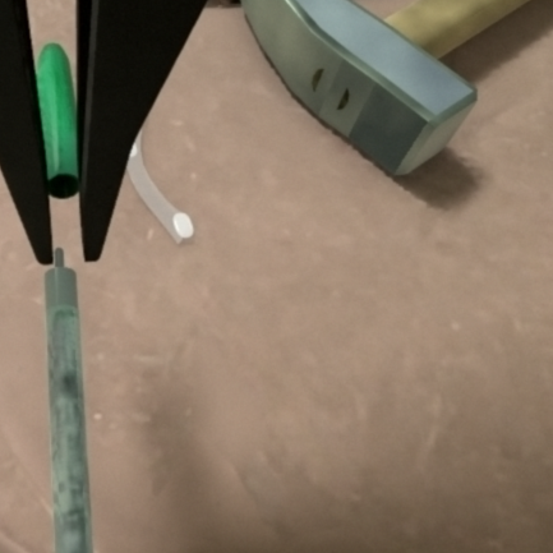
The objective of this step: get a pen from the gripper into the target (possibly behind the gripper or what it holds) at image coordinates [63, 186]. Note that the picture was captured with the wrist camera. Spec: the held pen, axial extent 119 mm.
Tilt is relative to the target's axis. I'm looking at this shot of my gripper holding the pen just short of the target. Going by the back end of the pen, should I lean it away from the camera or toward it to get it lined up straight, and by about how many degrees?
Toward the camera, 4°

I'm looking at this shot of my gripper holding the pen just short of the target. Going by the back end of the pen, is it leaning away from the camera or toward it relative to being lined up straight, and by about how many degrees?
Away from the camera, 4°

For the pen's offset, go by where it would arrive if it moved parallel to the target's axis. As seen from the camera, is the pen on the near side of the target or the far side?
near

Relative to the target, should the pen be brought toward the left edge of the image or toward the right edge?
It should be brought toward the right edge.

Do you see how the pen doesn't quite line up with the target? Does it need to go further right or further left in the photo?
It needs to go further right.

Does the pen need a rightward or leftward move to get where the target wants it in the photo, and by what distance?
Rightward, 2 mm
